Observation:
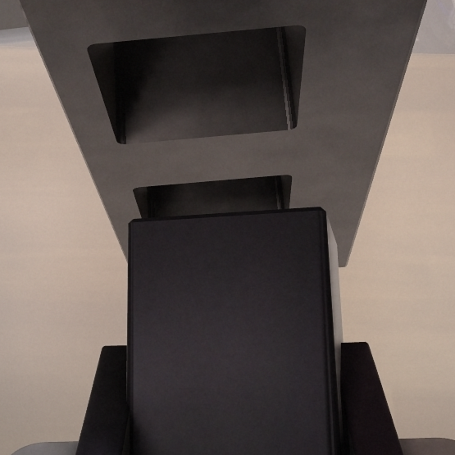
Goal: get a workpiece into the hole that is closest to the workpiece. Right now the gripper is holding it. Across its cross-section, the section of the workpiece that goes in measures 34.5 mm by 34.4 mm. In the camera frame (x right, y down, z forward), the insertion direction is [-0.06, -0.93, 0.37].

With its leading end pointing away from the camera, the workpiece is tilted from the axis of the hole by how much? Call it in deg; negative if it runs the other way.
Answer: -10
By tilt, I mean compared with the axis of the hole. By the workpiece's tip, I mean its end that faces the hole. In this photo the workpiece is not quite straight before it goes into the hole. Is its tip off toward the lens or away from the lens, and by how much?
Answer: Toward the lens, 10°
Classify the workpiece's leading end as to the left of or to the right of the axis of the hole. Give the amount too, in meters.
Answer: Right, 0.005 m
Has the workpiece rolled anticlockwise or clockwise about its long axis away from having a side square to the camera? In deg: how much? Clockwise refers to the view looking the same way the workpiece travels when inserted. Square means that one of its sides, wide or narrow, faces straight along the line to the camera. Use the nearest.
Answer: Anticlockwise, 9°
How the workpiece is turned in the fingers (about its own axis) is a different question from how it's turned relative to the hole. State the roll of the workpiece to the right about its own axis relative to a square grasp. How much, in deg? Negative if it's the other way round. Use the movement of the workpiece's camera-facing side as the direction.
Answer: -10
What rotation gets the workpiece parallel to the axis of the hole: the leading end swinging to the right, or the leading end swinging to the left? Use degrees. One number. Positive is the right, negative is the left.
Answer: -3
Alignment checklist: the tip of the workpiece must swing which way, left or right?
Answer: left
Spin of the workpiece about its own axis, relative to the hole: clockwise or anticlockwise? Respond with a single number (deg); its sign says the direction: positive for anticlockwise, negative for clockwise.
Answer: 9
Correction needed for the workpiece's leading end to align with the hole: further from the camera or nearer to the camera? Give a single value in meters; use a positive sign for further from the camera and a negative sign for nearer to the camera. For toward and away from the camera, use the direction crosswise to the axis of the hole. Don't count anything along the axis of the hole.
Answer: -0.008
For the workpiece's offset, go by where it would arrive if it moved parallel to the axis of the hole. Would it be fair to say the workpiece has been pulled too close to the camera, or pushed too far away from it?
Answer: pushed
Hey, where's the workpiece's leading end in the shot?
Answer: (239, 231)
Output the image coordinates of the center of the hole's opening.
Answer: (201, 91)
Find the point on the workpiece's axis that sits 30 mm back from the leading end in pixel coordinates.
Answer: (244, 396)
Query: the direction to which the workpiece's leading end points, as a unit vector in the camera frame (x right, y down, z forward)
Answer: [-0.02, -0.98, 0.21]
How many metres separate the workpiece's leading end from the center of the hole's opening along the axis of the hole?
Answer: 0.026 m
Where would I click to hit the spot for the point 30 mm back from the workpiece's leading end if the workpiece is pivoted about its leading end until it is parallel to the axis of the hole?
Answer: (254, 393)
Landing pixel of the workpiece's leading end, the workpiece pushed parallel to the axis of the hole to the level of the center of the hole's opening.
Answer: (229, 109)
